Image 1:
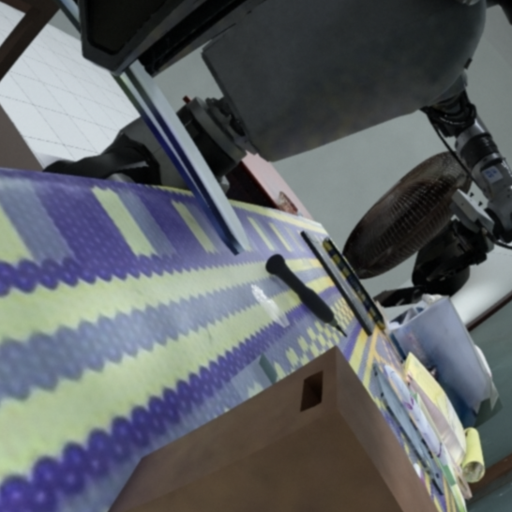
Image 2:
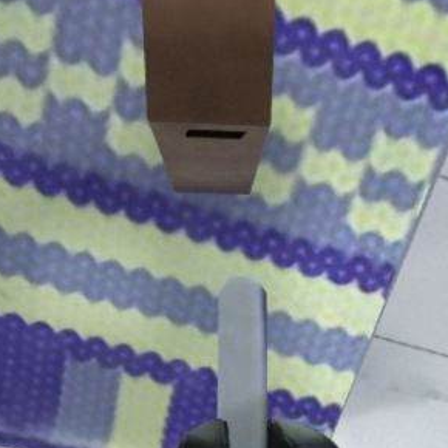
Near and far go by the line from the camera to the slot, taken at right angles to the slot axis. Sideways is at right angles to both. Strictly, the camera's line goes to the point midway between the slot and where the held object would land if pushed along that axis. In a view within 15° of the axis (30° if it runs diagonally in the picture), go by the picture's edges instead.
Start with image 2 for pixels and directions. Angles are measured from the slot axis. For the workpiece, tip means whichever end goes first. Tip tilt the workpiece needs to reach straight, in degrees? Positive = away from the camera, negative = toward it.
-10°
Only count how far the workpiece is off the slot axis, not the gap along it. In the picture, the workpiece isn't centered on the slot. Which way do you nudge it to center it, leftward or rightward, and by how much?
Leftward, 6 mm
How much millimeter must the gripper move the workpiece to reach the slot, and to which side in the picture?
6 mm to the left
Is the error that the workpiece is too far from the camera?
No
